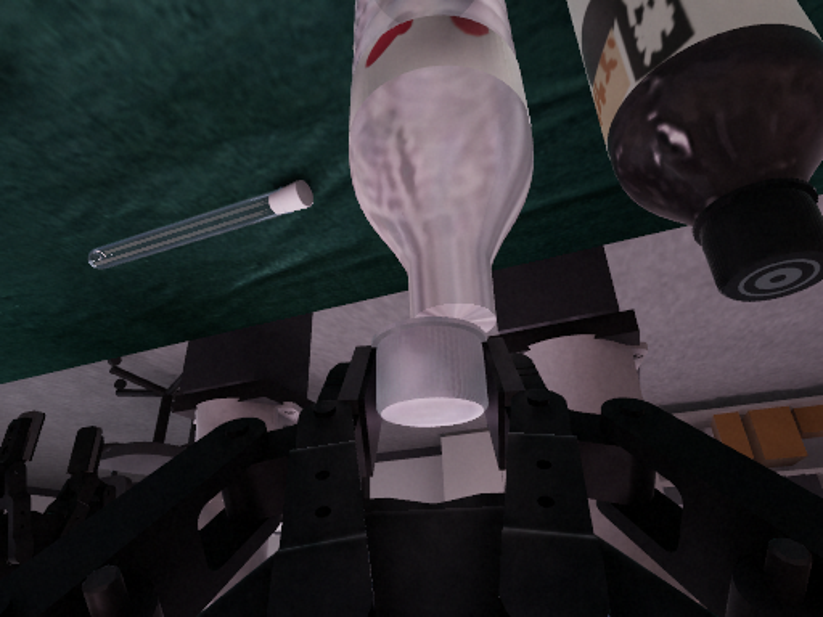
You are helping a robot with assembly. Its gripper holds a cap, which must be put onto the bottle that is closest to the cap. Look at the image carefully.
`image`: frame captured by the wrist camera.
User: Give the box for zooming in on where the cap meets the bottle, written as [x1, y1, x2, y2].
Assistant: [310, 200, 570, 460]
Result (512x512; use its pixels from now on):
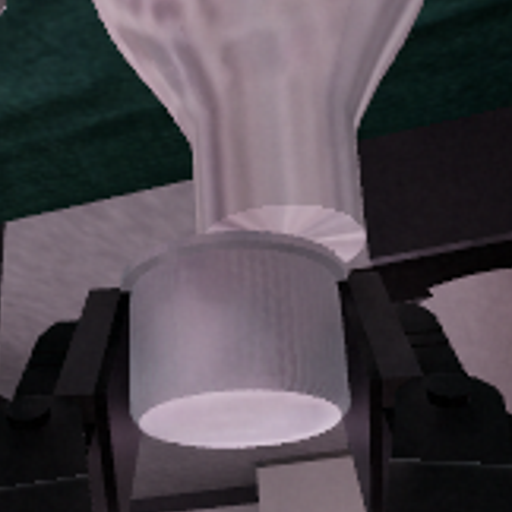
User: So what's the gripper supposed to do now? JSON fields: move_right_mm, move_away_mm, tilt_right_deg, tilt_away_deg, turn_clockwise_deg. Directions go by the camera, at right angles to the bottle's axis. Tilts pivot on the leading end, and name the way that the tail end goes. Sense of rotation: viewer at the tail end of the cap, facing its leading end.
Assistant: {"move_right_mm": 7.8, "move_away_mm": 0.2, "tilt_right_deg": 0, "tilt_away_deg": 0, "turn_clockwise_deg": 0}
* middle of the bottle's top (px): [281, 245]
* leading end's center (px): [233, 280]
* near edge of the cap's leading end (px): [227, 230]
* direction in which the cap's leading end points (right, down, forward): [-0.03, -0.88, 0.46]
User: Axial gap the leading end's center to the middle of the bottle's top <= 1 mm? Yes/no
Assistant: no
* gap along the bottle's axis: 5.5 mm
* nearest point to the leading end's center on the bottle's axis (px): [284, 278]
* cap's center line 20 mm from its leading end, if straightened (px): [240, 407]
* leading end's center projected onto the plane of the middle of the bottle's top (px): [231, 248]
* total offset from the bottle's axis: 7.8 mm
